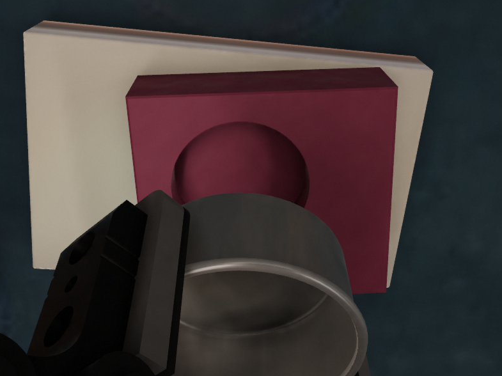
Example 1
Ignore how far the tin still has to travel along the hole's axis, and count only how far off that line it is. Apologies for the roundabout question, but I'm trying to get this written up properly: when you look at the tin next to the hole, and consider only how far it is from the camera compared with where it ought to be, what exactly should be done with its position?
Move it farther from the camera
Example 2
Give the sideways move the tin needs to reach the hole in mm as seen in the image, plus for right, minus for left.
+0.6 mm
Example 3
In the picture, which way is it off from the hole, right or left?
left
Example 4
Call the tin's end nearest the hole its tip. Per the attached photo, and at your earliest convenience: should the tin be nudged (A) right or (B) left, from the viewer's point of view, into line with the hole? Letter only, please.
A
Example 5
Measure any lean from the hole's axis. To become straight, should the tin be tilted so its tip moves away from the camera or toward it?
It should be tilted so its tip moves away from the camera.
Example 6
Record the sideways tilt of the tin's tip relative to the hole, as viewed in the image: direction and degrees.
Right, 2°
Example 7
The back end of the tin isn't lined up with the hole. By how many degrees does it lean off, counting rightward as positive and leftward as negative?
-2°
